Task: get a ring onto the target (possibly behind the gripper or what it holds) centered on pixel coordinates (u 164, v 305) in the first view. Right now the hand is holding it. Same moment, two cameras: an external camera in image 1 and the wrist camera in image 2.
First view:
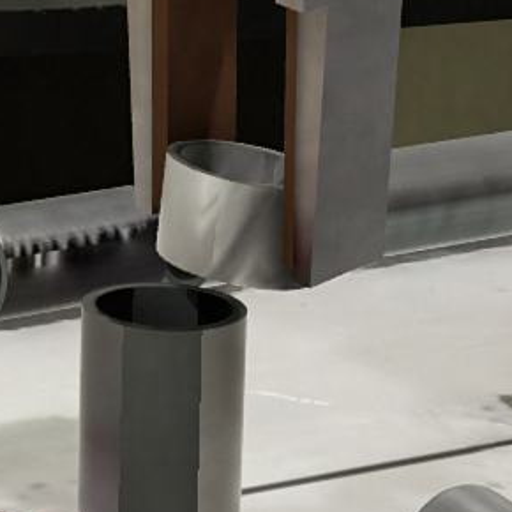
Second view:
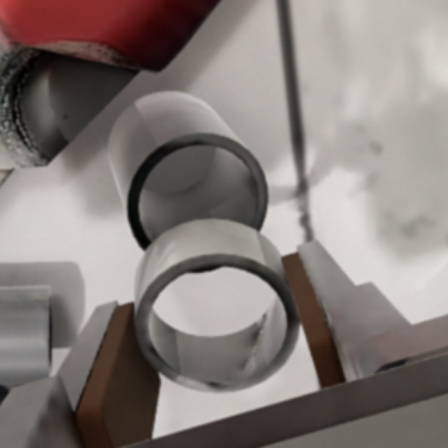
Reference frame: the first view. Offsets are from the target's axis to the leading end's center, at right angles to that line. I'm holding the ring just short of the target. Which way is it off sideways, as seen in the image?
Right.

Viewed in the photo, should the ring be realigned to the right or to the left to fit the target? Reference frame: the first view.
Left

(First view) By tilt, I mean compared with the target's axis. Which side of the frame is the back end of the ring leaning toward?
Right

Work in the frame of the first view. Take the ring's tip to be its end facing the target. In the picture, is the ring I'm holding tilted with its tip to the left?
Yes

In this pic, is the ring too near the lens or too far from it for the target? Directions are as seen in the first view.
Too far
